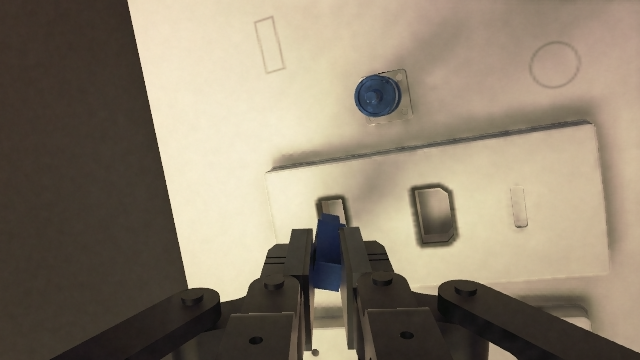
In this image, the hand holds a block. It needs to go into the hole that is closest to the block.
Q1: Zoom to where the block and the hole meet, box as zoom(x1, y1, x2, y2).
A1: zoom(260, 160, 380, 280)
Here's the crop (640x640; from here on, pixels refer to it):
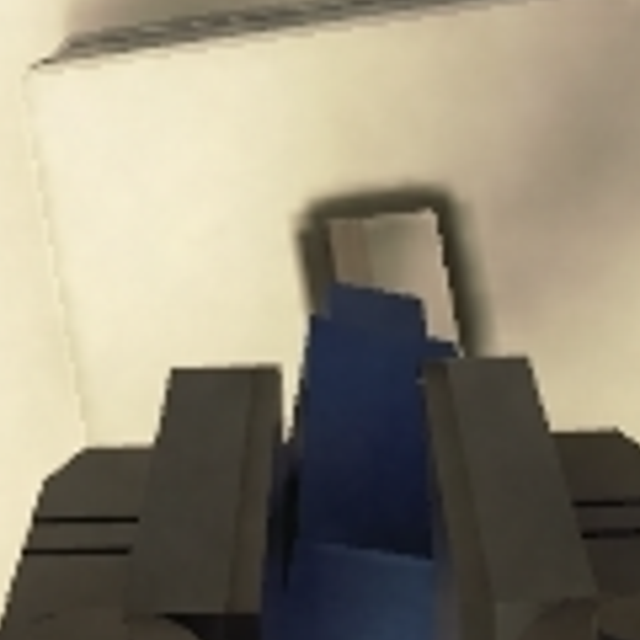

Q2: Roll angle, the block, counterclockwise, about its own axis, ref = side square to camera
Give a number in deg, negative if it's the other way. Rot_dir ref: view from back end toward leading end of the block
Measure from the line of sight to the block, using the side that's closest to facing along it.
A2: -11
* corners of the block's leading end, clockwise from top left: (328, 280), (424, 294), (379, 531), (286, 518)
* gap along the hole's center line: 13.3 mm

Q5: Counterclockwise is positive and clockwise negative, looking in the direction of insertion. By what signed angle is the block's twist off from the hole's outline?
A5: -20°

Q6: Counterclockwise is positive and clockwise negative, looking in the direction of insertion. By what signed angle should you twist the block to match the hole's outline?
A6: +20°
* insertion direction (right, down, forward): [0.27, -0.16, 0.95]
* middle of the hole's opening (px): (402, 353)
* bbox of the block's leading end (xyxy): [286, 280, 424, 531]
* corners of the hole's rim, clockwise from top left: (322, 225), (438, 212), (481, 480), (366, 490)
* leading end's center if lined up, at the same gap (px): (354, 403)
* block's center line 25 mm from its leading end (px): (361, 611)

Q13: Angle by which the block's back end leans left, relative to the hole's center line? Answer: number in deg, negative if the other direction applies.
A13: -15

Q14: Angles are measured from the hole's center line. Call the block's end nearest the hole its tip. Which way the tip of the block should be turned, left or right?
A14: It should be turned to the right.
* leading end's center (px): (354, 408)
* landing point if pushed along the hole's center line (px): (402, 357)
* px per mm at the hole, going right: 13.7

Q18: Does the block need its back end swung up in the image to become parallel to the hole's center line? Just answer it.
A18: yes

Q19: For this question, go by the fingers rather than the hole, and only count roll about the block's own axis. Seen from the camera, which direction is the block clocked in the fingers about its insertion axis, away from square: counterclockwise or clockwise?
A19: clockwise
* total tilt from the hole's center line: 19 deg
